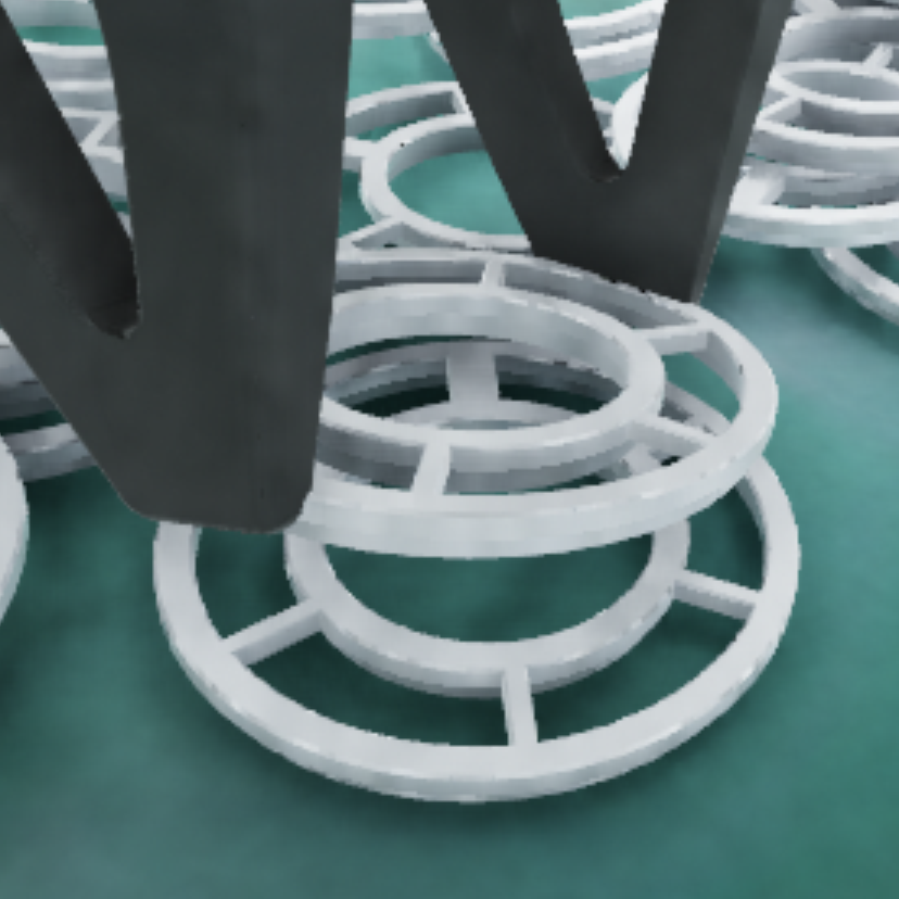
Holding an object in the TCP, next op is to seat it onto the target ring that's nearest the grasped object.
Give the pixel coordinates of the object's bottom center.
[464, 401]
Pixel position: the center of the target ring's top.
[493, 517]
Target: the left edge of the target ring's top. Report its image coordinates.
[157, 515]
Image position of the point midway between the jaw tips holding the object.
[464, 407]
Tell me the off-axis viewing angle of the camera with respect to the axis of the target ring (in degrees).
47°
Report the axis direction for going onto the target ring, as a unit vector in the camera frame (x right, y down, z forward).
[-0.16, 0.82, 0.55]
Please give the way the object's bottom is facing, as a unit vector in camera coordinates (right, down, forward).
[-0.14, 0.92, 0.36]
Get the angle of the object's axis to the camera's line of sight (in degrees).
64°
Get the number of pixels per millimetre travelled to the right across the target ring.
12.1
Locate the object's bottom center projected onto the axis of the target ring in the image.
[497, 449]
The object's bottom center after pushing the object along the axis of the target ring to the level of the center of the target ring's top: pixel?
[462, 469]
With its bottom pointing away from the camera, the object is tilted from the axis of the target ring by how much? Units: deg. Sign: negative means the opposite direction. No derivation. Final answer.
-12
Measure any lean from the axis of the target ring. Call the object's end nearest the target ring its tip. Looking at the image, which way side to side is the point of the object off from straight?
Left
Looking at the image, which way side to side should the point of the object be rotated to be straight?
Right
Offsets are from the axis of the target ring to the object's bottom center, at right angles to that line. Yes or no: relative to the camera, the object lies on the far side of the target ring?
Yes
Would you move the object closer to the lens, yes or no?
Yes
